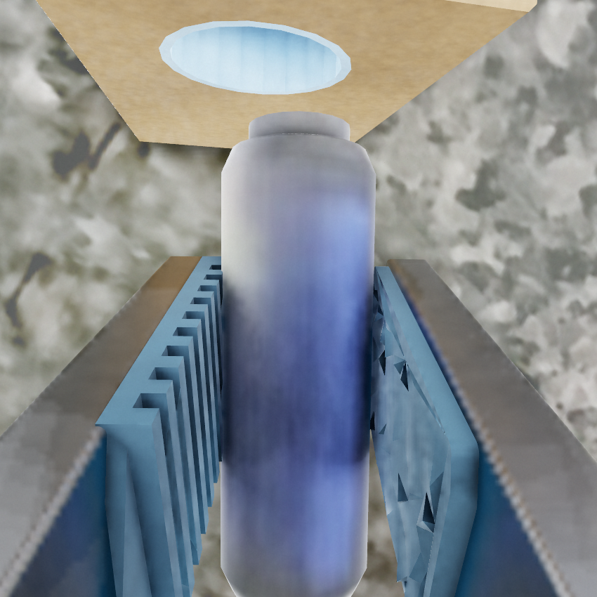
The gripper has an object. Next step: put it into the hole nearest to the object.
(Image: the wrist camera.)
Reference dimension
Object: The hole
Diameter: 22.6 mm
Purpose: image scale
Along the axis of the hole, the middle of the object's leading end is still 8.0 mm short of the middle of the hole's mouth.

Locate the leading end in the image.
(299, 128)
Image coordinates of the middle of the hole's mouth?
(257, 64)
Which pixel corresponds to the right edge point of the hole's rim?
(341, 70)
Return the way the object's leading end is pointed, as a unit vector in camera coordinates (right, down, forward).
[0.01, -1.00, -0.07]
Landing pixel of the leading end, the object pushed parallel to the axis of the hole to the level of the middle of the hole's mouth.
(301, 67)
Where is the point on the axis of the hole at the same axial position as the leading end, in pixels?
(255, 125)
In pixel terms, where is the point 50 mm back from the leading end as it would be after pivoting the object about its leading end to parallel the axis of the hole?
(285, 471)
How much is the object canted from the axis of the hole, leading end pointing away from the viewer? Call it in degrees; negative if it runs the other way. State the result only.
+3.6
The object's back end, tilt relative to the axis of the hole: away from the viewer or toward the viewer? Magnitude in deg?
toward, 3.6°
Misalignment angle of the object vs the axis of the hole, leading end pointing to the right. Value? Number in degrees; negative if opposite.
-1.5
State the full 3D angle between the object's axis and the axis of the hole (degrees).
3.9°
